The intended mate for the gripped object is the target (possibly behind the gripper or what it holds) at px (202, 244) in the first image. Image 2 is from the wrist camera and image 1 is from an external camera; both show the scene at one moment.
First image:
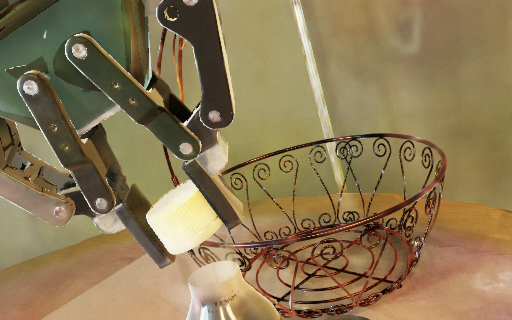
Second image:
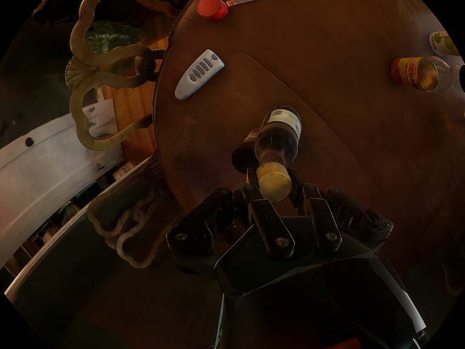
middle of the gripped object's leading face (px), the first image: (197, 230)
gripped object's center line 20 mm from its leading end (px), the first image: (174, 197)
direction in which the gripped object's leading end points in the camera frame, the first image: [0.52, 0.81, 0.28]
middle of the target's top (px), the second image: (270, 171)
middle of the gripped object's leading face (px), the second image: (270, 178)
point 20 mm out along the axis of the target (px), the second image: (267, 183)
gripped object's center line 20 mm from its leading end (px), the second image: (274, 189)
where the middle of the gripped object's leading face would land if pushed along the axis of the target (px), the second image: (271, 174)
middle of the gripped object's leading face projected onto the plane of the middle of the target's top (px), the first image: (201, 241)
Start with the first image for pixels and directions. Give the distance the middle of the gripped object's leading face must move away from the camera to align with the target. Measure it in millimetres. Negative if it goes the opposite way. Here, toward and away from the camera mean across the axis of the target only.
-4
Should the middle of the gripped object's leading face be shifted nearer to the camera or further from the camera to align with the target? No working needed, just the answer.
nearer
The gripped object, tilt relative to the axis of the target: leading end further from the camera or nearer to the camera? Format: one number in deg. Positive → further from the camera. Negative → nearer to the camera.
0
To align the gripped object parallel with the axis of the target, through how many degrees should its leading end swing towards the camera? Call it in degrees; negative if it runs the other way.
0
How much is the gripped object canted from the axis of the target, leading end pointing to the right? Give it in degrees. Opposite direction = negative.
16
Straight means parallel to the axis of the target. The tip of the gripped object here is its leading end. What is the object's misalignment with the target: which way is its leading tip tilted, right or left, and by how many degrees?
Right, 16 degrees
